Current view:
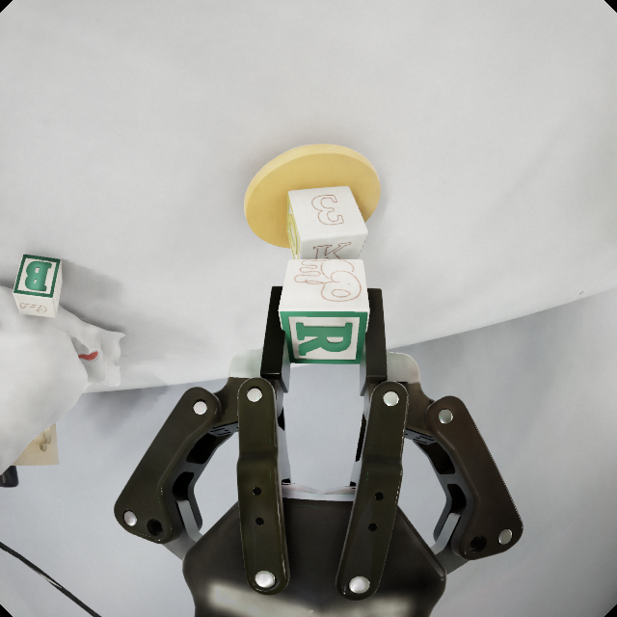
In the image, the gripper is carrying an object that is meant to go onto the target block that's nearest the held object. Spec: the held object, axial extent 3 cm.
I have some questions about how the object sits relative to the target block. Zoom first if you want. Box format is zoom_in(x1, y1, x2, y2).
zoom_in(230, 220, 390, 380)
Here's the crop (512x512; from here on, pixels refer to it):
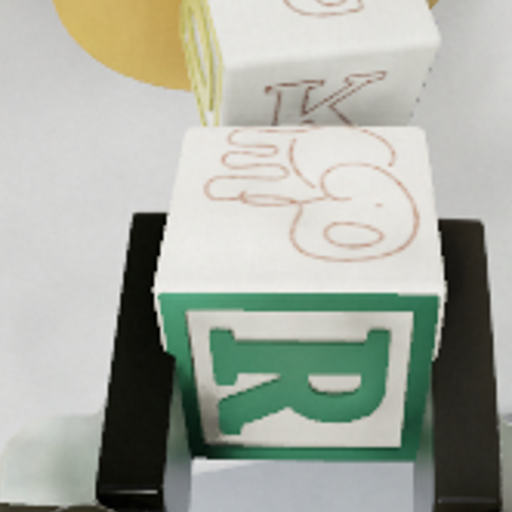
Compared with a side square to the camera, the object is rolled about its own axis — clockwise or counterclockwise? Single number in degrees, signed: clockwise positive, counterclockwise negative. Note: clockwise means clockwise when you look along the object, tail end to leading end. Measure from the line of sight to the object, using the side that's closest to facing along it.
-2
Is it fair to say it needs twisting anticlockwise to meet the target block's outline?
No
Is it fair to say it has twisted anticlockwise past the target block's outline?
Yes
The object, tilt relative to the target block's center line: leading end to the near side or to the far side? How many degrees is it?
27° to the far side
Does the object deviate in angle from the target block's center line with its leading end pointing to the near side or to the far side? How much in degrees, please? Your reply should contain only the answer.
27° to the far side
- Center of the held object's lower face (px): (306, 214)
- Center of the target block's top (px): (322, 115)
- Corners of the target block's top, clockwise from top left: (223, 65), (446, 39), (399, 156), (212, 184)
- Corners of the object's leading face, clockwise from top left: (185, 122), (425, 121), (411, 295), (205, 294)
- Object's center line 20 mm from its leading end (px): (303, 320)
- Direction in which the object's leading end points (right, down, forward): [0.07, -0.69, 0.72]
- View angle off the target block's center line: 59°
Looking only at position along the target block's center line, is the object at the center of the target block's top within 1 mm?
No
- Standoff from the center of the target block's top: 14.8 mm
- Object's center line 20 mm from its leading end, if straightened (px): (344, 351)
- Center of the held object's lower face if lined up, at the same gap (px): (349, 205)
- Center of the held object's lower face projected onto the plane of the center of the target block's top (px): (281, 124)
